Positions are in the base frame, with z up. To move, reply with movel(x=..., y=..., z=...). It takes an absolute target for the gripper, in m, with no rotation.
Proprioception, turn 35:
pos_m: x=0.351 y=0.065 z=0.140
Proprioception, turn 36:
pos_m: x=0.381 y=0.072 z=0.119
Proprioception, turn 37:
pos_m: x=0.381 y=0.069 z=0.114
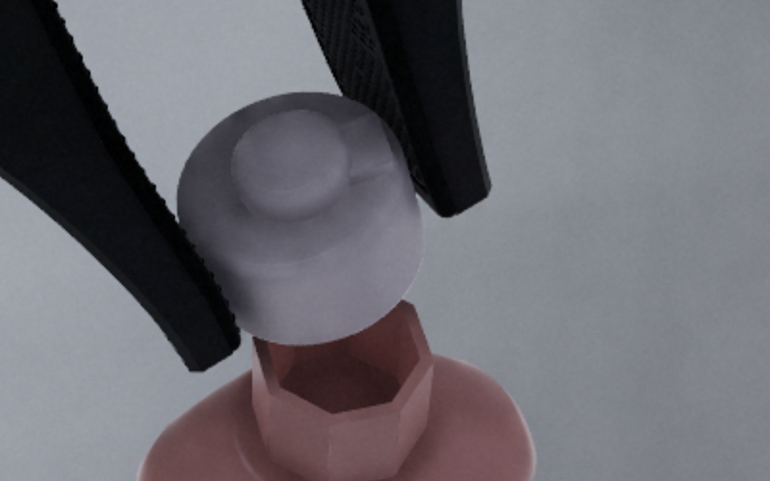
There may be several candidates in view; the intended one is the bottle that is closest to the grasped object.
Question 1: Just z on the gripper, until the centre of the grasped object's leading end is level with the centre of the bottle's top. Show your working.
Now at x=0.381 y=0.069 z=0.114
Move by x=0.000 y=0.000 z=-0.005
x: 0.381 + 0.000 = 0.381
y: 0.069 + 0.000 = 0.069
z: 0.114 - 0.005 = 0.109
Answer: movel(x=0.381, y=0.069, z=0.109)
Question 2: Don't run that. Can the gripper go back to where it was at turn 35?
movel(x=0.351, y=0.065, z=0.140)
